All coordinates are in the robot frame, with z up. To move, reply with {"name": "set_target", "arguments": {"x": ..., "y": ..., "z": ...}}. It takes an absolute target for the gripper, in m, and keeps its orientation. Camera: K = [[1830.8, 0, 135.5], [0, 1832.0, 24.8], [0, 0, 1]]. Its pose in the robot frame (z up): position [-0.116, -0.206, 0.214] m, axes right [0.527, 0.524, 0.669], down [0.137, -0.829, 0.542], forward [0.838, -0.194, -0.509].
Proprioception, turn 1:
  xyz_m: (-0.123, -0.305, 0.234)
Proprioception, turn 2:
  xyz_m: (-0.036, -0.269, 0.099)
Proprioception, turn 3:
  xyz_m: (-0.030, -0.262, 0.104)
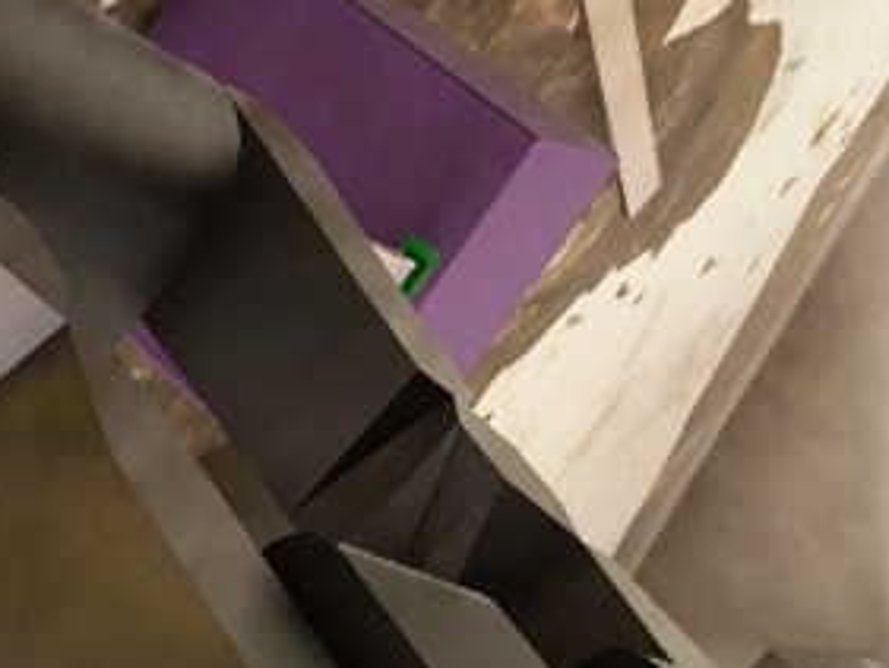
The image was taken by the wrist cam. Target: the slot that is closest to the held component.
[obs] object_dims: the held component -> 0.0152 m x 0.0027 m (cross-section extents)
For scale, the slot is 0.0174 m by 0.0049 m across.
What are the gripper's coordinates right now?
(-0.030, -0.262, 0.104)
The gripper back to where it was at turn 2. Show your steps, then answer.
Now at (-0.030, -0.262, 0.104)
Move by (-0.006, -0.007, -0.005)
x: -0.030 - 0.006 = -0.036
y: -0.262 - 0.007 = -0.269
z: 0.104 - 0.005 = 0.099
Answer: {"name": "set_target", "arguments": {"x": -0.036, "y": -0.269, "z": 0.099}}
